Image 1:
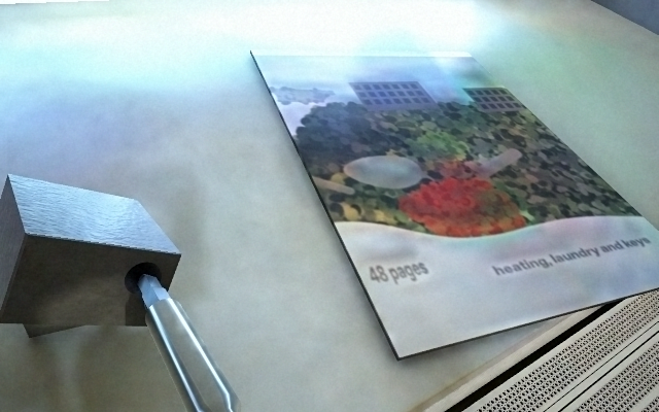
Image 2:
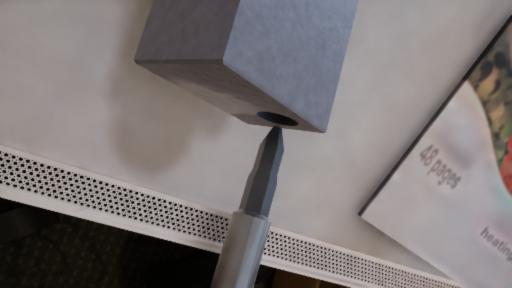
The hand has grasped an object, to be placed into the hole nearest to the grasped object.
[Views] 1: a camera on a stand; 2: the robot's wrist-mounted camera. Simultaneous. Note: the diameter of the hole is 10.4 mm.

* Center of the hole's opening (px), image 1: (143, 278)
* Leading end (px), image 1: (143, 277)
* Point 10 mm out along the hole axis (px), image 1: (154, 295)
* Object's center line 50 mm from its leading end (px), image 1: (201, 385)
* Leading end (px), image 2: (277, 127)
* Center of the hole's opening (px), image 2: (277, 118)
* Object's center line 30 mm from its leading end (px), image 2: (241, 254)
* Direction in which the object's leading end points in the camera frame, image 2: [0.28, -0.93, 0.23]
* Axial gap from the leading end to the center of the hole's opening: 2.4 mm
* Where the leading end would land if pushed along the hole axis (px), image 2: (280, 117)
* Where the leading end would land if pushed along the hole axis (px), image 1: (141, 273)
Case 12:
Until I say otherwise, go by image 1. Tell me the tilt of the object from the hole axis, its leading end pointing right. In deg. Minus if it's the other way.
2
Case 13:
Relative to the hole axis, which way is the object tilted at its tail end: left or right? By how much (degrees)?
Left, 2°
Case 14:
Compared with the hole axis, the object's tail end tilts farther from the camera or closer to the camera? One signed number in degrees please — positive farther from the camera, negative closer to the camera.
-5
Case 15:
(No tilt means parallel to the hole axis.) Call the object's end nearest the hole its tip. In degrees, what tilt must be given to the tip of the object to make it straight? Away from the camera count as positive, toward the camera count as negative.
-5°
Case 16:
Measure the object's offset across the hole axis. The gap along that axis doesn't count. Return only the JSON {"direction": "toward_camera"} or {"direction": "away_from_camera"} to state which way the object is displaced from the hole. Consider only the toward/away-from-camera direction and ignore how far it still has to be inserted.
{"direction": "toward_camera"}
